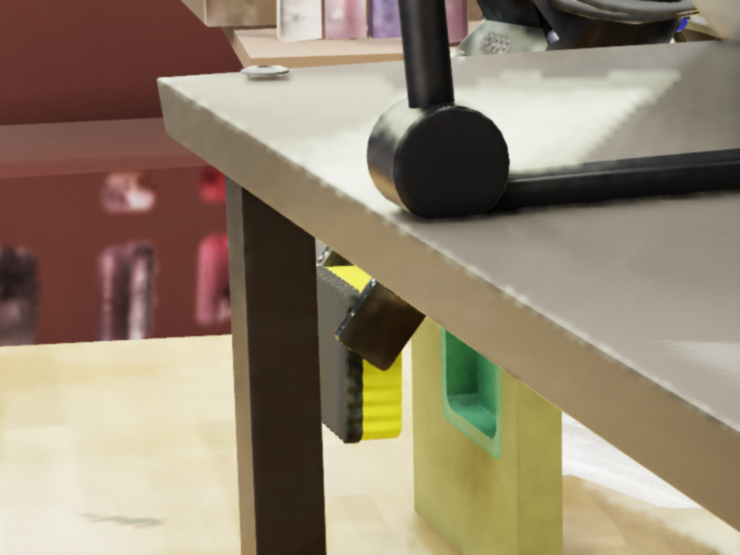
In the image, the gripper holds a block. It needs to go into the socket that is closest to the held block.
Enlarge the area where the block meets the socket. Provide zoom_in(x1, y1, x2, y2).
zoom_in(200, 120, 590, 510)
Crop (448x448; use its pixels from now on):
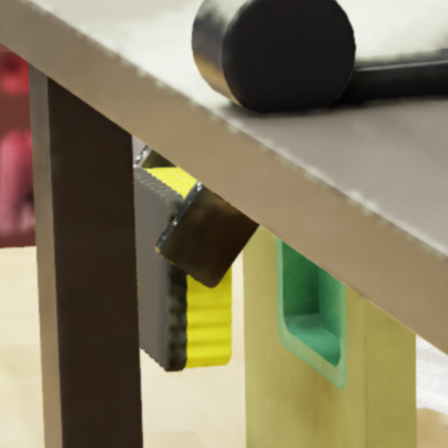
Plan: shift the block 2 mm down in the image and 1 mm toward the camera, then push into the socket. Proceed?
Yes. It's already straight, so go ahead.
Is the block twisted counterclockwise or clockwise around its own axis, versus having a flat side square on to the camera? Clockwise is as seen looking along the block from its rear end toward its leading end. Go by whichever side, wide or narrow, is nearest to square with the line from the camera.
Clockwise
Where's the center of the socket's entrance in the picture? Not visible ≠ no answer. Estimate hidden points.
(310, 263)
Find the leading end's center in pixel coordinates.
(207, 264)
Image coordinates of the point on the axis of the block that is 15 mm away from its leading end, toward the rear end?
(158, 267)
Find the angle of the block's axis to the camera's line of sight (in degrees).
73.6°
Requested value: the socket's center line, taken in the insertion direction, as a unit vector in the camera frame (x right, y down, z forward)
[0.96, -0.08, 0.27]
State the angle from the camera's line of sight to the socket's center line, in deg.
72.0°
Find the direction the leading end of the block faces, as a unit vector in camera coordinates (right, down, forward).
[0.96, -0.05, 0.28]
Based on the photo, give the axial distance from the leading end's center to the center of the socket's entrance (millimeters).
31 mm
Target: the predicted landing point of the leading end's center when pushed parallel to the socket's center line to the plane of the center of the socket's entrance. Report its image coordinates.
(308, 255)
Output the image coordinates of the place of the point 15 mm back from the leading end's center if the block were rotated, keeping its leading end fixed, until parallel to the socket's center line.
(158, 268)
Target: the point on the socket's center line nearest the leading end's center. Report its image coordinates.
(209, 272)
